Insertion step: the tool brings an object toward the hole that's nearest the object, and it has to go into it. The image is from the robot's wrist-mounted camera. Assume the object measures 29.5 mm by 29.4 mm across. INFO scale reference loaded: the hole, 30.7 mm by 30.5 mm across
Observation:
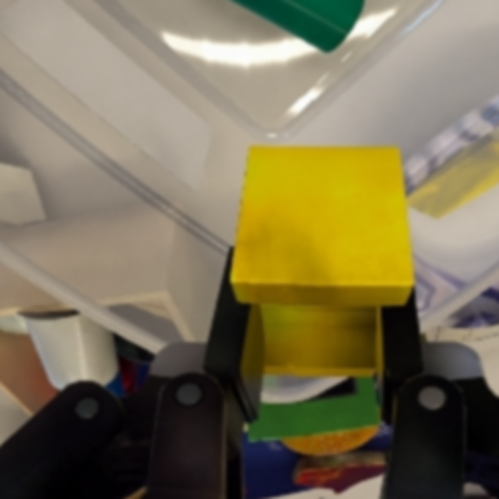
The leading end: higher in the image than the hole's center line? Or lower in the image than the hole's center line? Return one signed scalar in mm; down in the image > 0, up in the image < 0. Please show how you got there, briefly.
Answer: Leading end at (319, 326), hole at (314, 362)
Gap along the axis ≈ 75.4 mm
Pushed straight in, it lands at (315, 352)
Its miss has a component of 9.9 px up in the image
Scale that way ≈ 2.27 px/mm
Offset = 9.9 / 2.27 = 4.4 mm
So: -4.4

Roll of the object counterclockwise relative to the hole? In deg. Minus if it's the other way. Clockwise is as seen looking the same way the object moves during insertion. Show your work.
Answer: Across its leading end, its midline runs from (265, 324) to (372, 326)
Matched to the hole, that would run from (265, 332) to (371, 319)
So it's rolled about 9° clockwise
So: -9

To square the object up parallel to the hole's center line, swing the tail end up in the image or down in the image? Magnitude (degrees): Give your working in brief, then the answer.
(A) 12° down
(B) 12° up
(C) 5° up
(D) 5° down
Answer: Leading end at (319, 326)
50 mm back along its center line: (322, 233)
If it were straight, that would be at (324, 284)
The difference has a component of 52.8 px up in the image
At about 5.21 px/mm, that's 52.8 / 5.21 = 10.1 mm
Its tail end leans asin(10.1 / 50) = 12° that way, so its leading end points down in the image
So: A

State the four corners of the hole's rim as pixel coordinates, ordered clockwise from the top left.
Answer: (274, 332), (345, 323), (355, 391), (282, 401)

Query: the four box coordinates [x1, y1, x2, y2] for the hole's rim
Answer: [274, 323, 355, 401]

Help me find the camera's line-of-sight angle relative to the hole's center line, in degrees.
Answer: 4

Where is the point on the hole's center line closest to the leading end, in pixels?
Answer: (317, 341)

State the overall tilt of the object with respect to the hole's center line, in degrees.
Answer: 12
